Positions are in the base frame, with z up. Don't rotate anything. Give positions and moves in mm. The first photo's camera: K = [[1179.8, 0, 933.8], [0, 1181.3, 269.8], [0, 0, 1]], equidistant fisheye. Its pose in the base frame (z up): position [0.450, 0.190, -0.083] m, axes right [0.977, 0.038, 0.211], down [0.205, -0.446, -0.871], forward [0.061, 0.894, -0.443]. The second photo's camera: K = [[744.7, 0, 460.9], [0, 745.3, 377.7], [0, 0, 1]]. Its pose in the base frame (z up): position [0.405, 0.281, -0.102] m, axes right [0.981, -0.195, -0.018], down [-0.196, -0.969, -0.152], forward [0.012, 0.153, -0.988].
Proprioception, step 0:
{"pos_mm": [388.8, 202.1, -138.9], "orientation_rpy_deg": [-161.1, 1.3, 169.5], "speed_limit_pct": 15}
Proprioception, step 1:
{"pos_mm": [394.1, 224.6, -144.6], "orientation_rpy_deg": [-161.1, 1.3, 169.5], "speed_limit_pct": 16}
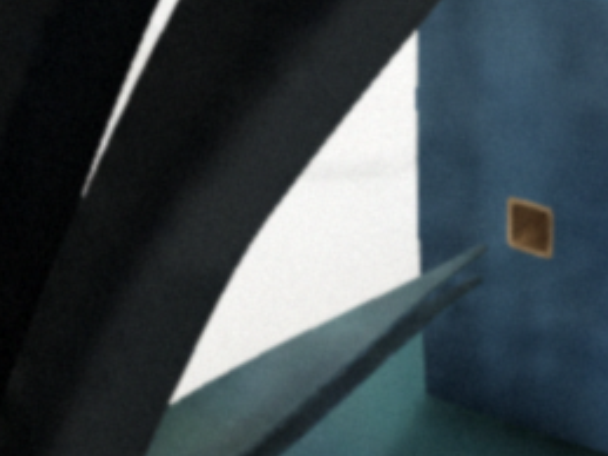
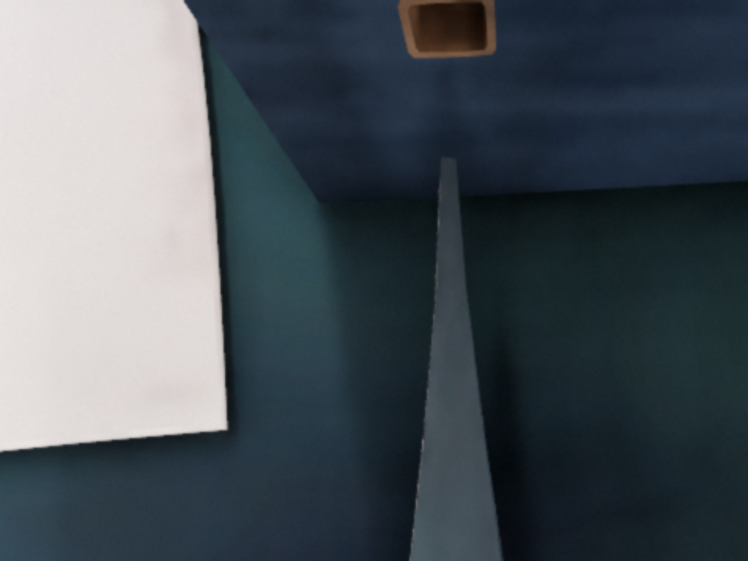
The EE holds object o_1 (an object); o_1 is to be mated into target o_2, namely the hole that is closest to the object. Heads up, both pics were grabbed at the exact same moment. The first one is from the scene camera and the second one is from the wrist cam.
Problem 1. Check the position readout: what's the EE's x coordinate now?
394.1 mm

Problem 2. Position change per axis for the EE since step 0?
[5.3, 22.5, -5.7]

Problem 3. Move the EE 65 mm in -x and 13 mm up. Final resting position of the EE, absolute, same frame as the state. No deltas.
[329.1, 224.6, -131.6]
